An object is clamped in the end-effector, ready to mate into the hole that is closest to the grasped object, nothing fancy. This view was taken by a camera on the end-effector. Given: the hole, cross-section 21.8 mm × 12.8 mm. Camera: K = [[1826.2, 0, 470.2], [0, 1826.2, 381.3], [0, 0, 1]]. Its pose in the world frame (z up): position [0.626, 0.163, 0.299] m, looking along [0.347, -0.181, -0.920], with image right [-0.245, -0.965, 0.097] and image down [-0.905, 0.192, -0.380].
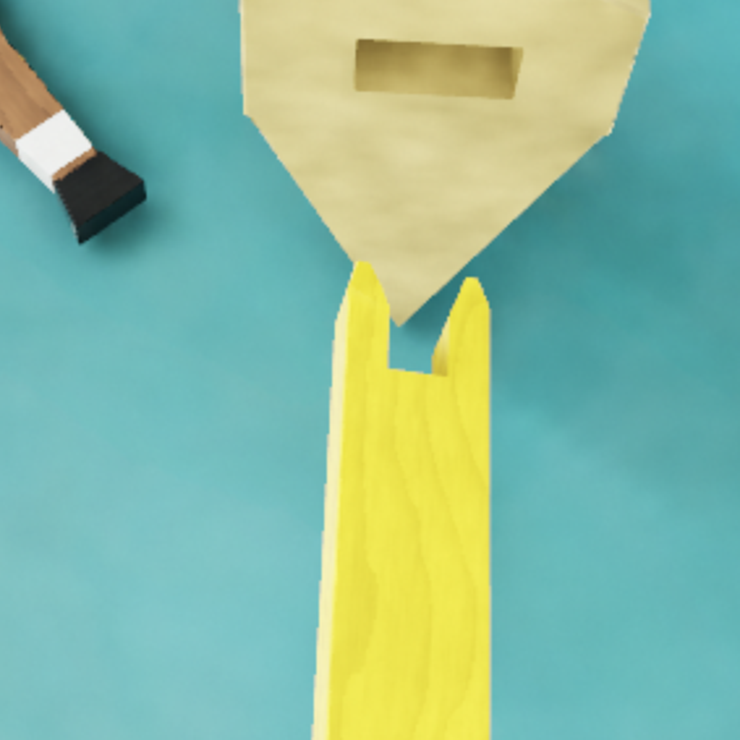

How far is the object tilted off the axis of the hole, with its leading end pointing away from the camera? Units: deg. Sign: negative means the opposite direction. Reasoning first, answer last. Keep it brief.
If it were straight, the object would be seen about 65° from end-on
It's seen about 54° from end-on
Its back end leans 65 - 54 = 11° towards the camera, so its leading end points away from the camera
Final answer: 11

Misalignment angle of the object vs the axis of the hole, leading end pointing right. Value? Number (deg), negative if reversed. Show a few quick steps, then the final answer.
Leading end at [412, 283]
50 mm back along its center line: [403, 642]
If it were straight, that would be at [406, 670]
The difference has a component of 2.8 px left
At about 8.73 px/mm, that's 2.8 / 8.73 = 0.3 mm
Its back end leans asin(0.3 / 50) = 0° that way
Final answer: 0

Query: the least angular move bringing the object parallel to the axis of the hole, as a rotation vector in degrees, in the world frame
[-3, -10, 1]

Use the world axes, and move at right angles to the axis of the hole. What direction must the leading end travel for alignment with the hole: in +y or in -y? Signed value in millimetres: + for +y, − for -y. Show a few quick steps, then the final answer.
Move right ≈ 2.8 mm, along [-0.25, -0.97, 0.07]
Move away from the camera ≈ -2.2 mm, along [-0.02, -0.07, -1.00]
y: 2.8 × -0.97 + -2.2 × -0.07 = -2.6 mm
Final answer: -2.6

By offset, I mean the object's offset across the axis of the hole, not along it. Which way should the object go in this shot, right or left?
It should go right.

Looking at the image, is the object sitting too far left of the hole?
Yes

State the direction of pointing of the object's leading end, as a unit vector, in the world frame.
[0.95, -0.26, -0.19]

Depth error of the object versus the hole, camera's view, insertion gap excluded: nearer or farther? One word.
farther

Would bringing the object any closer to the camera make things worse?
No

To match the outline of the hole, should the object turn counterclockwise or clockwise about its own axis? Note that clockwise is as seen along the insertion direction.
Counterclockwise

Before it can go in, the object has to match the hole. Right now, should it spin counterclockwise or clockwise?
counterclockwise

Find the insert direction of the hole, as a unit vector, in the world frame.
[0.97, -0.25, 0.00]
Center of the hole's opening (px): [437, 69]
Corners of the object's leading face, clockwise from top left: [355, 257], [481, 276], [467, 308], [344, 290]
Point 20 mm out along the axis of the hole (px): [435, 203]
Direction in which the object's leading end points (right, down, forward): [0.00, -0.84, 0.55]

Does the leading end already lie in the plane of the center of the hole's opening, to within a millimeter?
No
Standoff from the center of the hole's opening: 30.3 mm
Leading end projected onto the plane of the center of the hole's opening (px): [416, 78]
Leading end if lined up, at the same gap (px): [434, 276]
